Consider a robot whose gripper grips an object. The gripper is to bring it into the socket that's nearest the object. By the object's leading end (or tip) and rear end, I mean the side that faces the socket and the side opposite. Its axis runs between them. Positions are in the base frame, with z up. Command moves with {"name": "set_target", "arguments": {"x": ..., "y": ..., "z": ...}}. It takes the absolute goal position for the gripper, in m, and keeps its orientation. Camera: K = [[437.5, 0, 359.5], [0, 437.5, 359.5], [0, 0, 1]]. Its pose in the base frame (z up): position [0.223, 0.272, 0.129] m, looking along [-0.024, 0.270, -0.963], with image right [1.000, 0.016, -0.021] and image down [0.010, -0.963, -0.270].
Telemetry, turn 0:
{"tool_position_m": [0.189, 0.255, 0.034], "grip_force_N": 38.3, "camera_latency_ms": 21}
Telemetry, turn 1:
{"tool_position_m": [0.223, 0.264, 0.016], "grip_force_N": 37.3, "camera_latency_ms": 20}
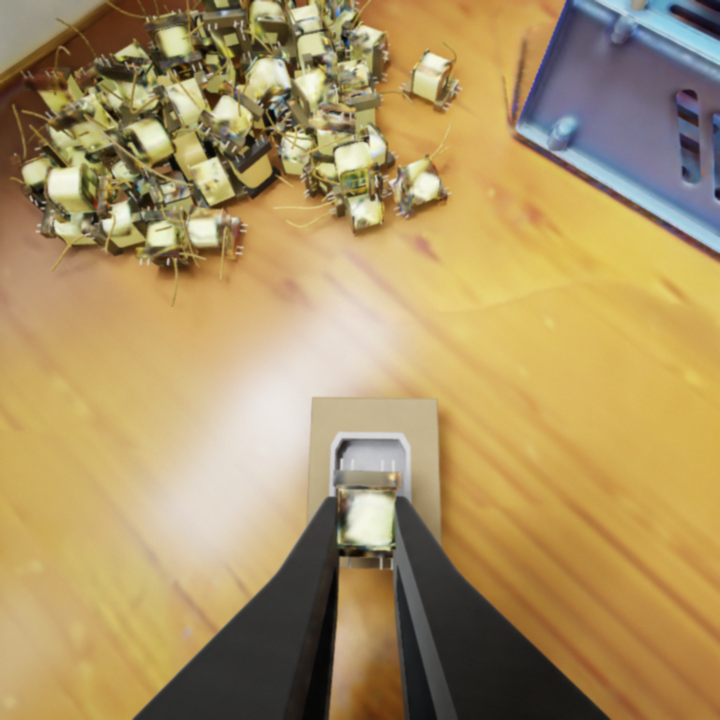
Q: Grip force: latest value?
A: 37.3 N

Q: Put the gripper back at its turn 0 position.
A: {"name": "set_target", "arguments": {"x": 0.189, "y": 0.255, "z": 0.034}}

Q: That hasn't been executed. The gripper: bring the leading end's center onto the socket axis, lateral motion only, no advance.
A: {"name": "set_target", "arguments": {"x": 0.224, "y": 0.269, "z": 0.016}}
